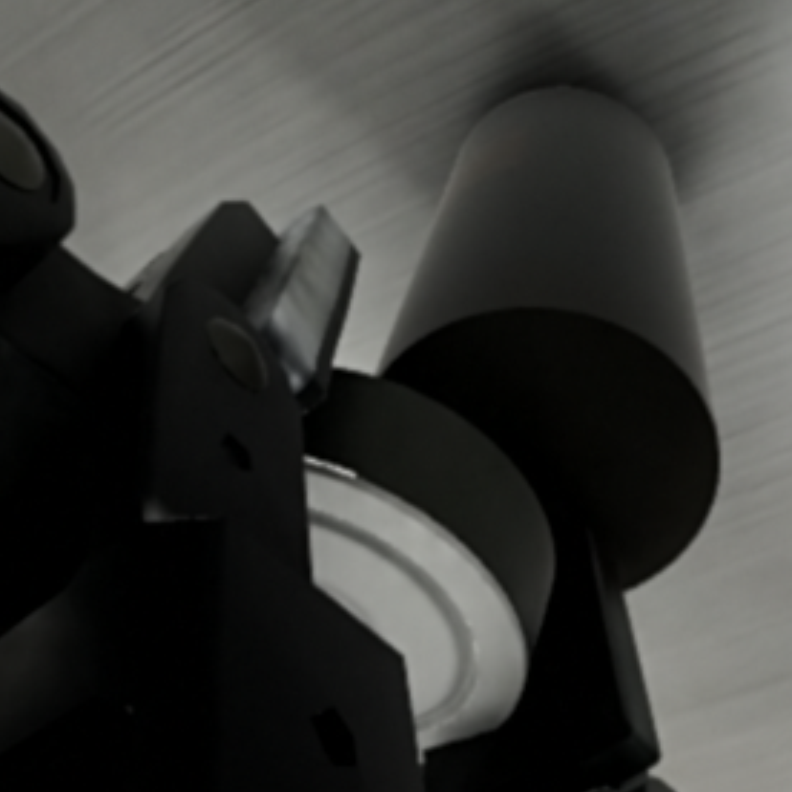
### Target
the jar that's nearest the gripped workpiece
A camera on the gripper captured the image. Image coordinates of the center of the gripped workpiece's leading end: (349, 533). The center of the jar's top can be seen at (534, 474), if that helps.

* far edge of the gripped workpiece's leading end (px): (335, 652)
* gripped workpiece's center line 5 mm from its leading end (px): (332, 569)
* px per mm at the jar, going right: 9.1
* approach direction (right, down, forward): [0.15, -0.46, 0.87]
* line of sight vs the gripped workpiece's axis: 49.3 degrees
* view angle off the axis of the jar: 35.4 degrees
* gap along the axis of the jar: 15.0 mm
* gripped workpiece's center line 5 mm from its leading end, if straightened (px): (338, 565)
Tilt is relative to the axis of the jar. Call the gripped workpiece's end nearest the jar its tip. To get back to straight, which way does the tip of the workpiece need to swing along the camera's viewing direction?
Away from the camera
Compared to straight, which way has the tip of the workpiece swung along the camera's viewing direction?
Toward the camera
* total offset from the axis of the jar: 17.3 mm
